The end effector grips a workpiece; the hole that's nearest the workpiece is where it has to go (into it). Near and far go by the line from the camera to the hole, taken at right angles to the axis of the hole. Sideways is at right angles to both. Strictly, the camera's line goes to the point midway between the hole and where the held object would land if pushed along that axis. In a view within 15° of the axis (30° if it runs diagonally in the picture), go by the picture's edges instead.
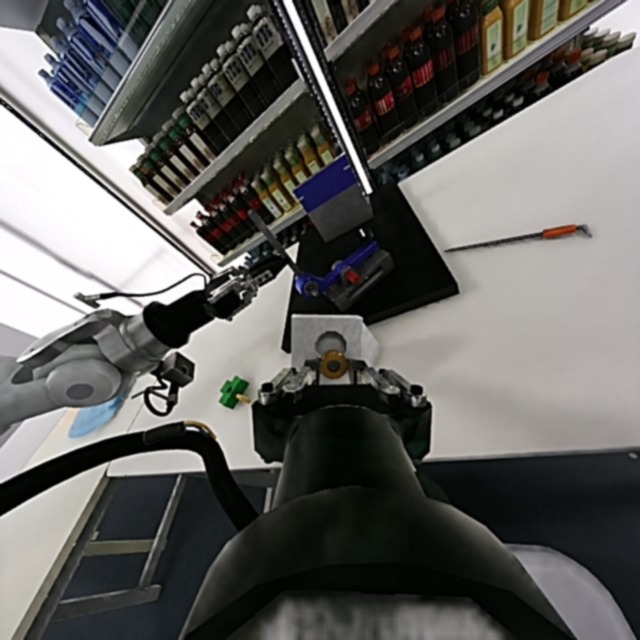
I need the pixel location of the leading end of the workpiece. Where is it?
(333, 362)

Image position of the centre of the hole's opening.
(330, 346)

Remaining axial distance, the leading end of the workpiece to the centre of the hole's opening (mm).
Unclear at this size: probably 0 to 17 mm. A closer look would settle it.

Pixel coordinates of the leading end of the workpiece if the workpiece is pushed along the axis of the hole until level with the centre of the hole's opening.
(332, 360)

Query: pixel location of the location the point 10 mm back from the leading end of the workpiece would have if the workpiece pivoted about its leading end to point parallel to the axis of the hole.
(334, 365)

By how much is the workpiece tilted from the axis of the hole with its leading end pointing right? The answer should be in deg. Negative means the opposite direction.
4

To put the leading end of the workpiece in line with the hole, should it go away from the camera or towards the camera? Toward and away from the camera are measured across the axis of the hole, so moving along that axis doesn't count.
towards
